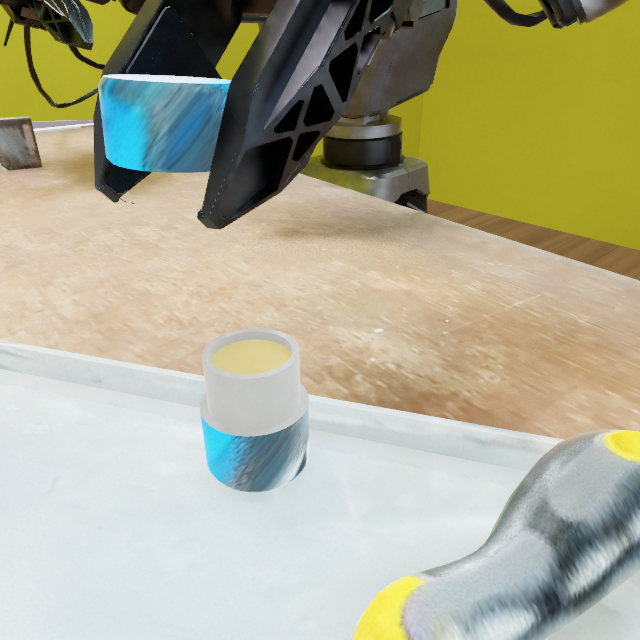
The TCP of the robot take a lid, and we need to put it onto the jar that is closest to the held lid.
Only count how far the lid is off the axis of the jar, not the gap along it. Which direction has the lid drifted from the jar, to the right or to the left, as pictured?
It has drifted to the left.
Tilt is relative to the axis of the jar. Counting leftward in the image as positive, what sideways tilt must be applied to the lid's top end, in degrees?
4°
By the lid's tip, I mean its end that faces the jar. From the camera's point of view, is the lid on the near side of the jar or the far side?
The far side.
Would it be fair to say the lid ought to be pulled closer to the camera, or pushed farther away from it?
pulled
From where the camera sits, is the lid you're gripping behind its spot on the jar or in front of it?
Behind
